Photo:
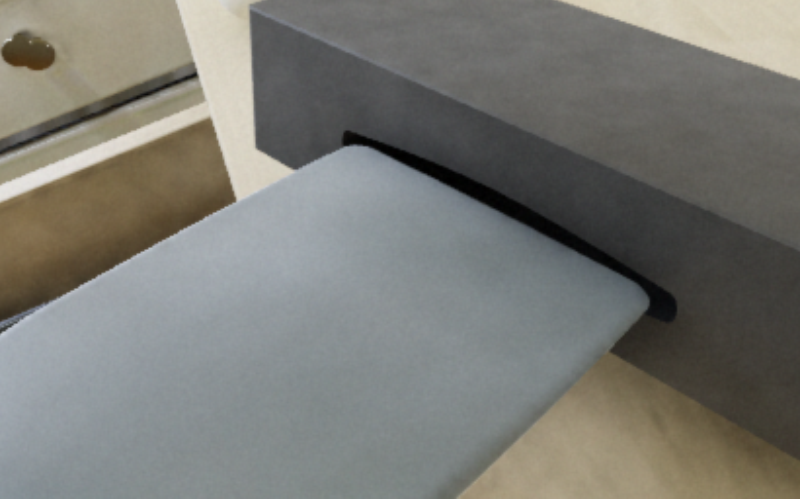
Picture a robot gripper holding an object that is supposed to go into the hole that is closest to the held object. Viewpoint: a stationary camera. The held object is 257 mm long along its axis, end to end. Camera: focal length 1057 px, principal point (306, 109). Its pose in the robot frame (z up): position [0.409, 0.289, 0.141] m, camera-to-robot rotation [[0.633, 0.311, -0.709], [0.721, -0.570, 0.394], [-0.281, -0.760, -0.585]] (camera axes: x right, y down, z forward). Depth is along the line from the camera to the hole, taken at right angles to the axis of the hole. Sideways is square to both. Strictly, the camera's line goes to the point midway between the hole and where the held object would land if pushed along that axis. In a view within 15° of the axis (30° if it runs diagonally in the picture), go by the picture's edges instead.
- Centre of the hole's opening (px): (487, 213)
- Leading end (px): (490, 207)
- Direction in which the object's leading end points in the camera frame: [0.74, -0.41, 0.54]
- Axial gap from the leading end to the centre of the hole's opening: 1.7 mm
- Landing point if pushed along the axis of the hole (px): (498, 202)
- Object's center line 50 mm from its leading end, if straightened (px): (207, 374)
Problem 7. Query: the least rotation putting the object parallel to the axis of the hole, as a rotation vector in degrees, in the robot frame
[-6, 0, 0]
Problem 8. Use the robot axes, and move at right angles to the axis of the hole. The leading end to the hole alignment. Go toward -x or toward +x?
-x
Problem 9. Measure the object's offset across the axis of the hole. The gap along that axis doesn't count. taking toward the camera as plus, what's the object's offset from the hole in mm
+3.1 mm
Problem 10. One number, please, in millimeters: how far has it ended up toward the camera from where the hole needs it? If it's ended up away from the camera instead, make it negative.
+3.1 mm
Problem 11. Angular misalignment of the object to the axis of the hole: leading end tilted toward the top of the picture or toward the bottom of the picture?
Up
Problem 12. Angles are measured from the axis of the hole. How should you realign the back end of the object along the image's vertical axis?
Tilt it up
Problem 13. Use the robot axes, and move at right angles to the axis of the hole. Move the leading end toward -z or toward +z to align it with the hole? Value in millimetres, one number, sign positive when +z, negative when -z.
-2.5
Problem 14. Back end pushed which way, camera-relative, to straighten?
Toward the camera.
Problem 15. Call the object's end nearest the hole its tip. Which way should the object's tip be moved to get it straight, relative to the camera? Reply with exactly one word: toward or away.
away
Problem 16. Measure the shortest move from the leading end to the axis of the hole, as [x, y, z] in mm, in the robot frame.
[-1.8, -0.9, -2.5]
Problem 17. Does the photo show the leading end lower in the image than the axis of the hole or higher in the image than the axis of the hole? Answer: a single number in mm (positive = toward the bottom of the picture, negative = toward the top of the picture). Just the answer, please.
-0.6
